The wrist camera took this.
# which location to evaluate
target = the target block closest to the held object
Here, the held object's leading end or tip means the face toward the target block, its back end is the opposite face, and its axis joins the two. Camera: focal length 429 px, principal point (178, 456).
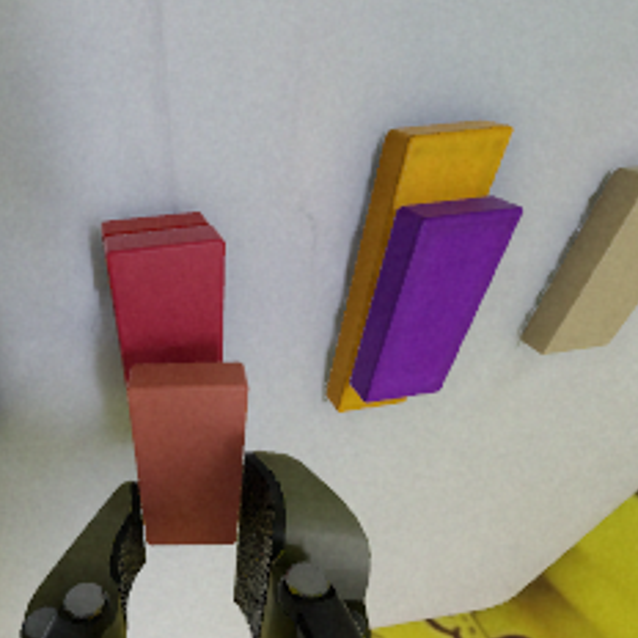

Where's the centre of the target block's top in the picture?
(174, 355)

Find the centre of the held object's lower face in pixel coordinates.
(189, 450)

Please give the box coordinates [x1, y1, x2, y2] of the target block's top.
[103, 237, 227, 440]

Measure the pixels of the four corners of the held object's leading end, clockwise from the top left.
(130, 362), (244, 359), (233, 516), (148, 517)

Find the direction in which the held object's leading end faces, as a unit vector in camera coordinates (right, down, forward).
[0.01, -0.64, 0.77]

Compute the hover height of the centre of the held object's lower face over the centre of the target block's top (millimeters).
14.7 mm

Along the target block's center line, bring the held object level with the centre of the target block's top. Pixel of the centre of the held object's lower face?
(180, 420)

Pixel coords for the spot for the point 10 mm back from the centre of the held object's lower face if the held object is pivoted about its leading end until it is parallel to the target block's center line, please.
(195, 474)

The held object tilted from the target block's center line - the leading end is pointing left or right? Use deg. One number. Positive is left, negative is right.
-9

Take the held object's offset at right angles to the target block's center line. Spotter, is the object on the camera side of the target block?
No

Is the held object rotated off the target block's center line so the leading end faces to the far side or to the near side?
far side

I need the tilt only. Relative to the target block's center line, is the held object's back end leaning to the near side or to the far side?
near side

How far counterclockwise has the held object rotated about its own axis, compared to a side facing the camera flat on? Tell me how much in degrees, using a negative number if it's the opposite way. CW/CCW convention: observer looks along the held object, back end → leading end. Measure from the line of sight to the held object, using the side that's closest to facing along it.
0
